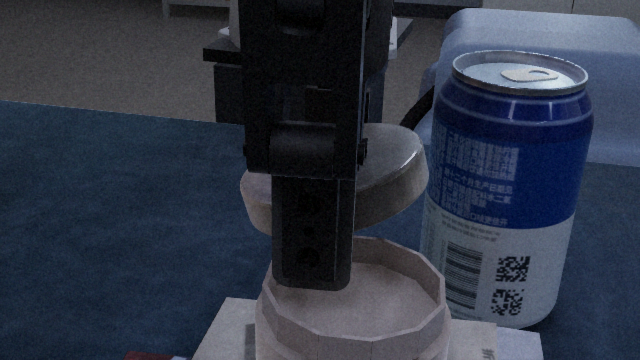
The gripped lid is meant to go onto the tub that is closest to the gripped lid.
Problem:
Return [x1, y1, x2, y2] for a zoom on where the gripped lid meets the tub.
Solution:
[250, 60, 550, 360]
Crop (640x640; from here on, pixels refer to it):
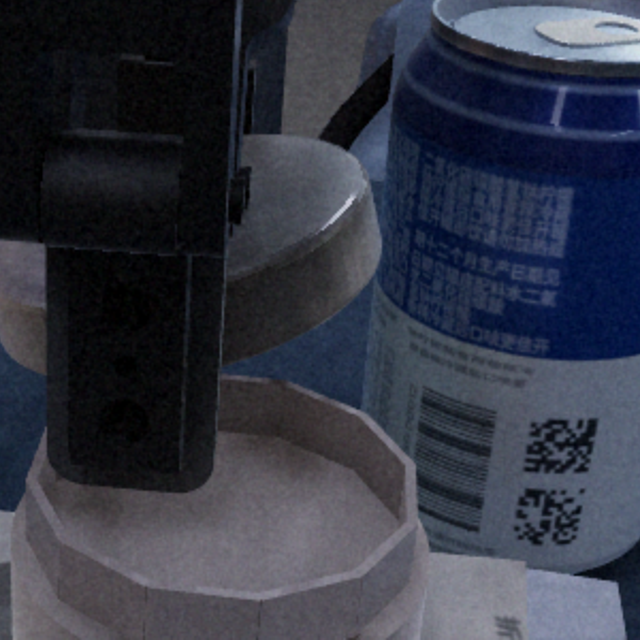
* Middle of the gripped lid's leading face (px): [188, 285]
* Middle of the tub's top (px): [224, 470]
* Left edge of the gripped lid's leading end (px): [2, 323]
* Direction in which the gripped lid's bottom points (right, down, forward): [0.24, 0.89, 0.39]
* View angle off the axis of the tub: 55.9°
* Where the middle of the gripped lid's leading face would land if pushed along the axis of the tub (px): [186, 345]
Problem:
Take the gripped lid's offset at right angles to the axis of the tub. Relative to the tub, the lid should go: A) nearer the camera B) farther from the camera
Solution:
A
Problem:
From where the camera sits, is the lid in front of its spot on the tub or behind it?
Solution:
behind
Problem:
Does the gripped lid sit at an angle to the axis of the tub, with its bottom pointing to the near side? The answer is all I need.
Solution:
Yes
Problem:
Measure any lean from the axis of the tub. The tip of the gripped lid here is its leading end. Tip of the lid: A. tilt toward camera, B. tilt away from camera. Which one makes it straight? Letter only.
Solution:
B
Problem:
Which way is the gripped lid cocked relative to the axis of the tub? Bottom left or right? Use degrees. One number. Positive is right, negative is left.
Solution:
15.5
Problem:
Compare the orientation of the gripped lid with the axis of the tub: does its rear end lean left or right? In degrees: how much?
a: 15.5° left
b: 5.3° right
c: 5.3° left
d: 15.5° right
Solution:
a
